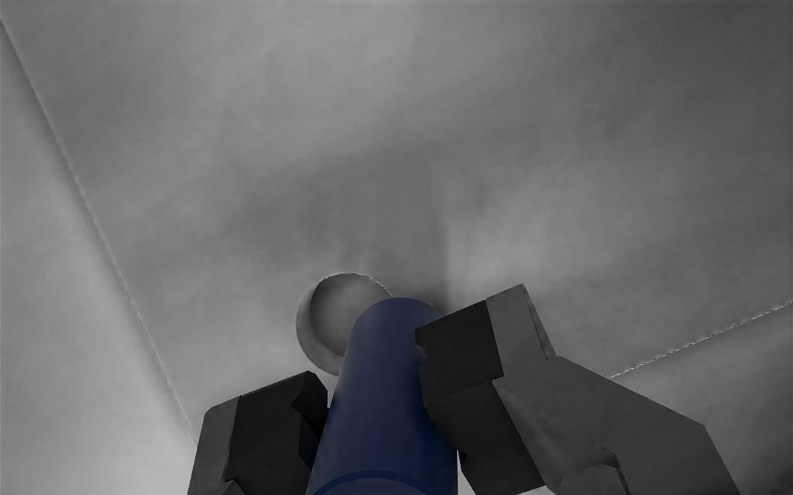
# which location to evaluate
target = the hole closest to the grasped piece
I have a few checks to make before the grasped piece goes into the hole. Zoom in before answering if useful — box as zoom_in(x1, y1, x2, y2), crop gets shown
zoom_in(230, 175, 550, 495)
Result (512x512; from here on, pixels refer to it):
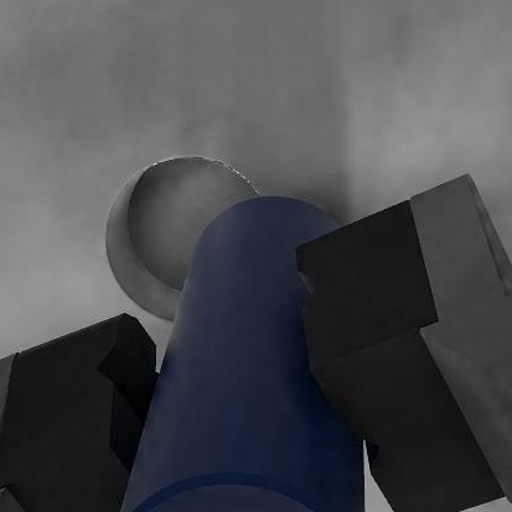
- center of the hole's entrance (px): [189, 240]
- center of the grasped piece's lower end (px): [275, 273]
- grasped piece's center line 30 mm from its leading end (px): [254, 434]
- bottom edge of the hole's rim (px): [189, 323]
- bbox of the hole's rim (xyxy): [106, 158, 272, 322]
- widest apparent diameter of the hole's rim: 167 px
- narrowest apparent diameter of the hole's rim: 163 px
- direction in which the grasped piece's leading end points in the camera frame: [0.06, -0.29, 0.95]
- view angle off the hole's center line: 11 degrees
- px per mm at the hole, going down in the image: 9.8
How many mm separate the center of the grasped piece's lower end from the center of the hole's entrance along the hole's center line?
Can't tell exactly from nearly end-on: about 0 to 15 mm. A look from the side would help.
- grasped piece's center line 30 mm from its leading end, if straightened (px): [257, 349]
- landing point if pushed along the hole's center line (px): [277, 262]
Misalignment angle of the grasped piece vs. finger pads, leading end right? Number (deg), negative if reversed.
0
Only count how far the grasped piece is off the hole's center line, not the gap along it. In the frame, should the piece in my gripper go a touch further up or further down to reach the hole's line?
up
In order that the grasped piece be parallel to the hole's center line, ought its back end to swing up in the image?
yes
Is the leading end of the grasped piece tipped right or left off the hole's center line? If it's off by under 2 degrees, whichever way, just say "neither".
neither
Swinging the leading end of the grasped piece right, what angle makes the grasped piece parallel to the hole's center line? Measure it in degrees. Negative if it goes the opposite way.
0
